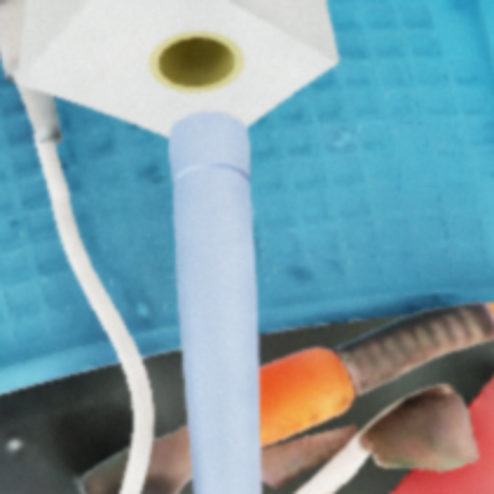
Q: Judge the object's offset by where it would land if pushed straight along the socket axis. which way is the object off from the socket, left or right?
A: right
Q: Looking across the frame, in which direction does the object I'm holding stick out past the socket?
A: To the right.
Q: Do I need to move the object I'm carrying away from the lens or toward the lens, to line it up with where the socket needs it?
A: I need to move it away from the lens.
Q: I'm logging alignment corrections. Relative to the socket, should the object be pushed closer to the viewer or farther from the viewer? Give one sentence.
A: It should be pushed farther from the viewer.
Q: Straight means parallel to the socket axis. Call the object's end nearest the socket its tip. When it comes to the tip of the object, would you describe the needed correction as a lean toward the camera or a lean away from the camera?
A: Away
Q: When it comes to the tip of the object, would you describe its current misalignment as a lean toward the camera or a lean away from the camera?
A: Toward
